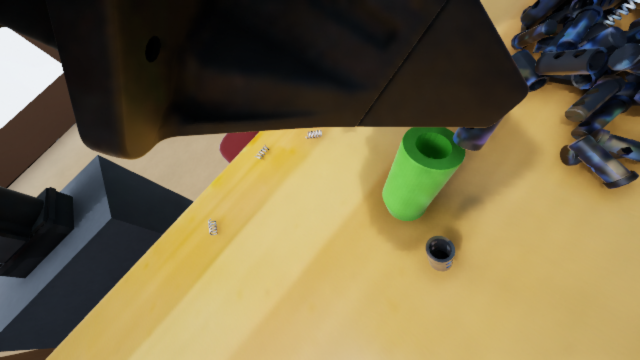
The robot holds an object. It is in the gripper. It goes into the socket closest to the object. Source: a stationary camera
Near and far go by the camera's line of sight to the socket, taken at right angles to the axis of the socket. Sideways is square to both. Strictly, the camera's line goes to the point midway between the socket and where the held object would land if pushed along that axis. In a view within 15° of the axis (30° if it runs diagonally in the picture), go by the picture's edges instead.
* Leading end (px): (466, 143)
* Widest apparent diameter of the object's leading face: 31 px
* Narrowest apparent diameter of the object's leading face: 13 px
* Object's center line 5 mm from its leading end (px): (475, 128)
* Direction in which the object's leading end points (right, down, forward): [-0.11, 0.72, 0.68]
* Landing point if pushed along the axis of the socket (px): (462, 148)
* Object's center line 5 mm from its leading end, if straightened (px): (475, 131)
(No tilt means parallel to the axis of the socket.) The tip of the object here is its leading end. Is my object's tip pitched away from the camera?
No.
